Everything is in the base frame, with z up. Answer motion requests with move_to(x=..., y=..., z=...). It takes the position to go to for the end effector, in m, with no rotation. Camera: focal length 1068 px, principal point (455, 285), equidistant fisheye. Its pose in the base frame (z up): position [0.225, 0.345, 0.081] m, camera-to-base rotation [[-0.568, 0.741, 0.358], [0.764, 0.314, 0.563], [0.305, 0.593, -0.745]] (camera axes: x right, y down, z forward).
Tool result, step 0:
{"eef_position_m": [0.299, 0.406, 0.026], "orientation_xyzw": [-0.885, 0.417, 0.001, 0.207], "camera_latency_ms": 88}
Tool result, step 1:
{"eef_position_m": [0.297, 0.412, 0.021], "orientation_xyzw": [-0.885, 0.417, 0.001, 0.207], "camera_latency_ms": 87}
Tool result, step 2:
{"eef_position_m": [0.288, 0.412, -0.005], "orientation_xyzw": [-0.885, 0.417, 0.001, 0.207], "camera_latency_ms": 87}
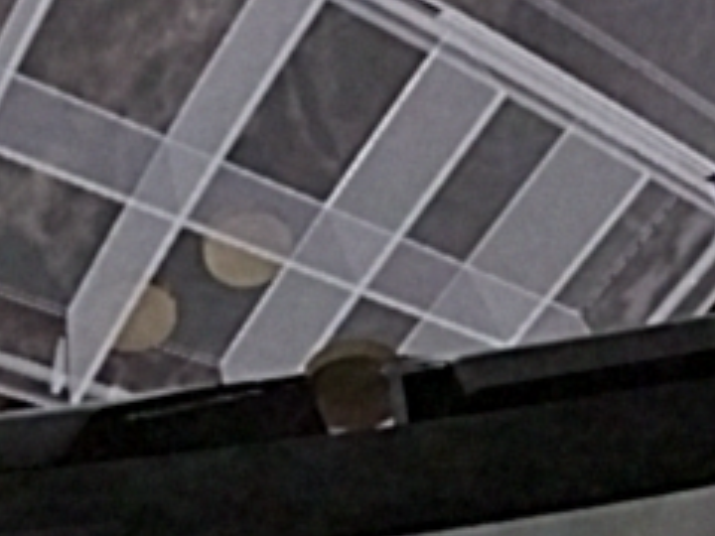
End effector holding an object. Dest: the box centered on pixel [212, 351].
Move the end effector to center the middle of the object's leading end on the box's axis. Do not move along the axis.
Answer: move_to(x=0.300, y=0.402, z=-0.005)
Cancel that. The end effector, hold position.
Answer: move_to(x=0.288, y=0.412, z=-0.005)
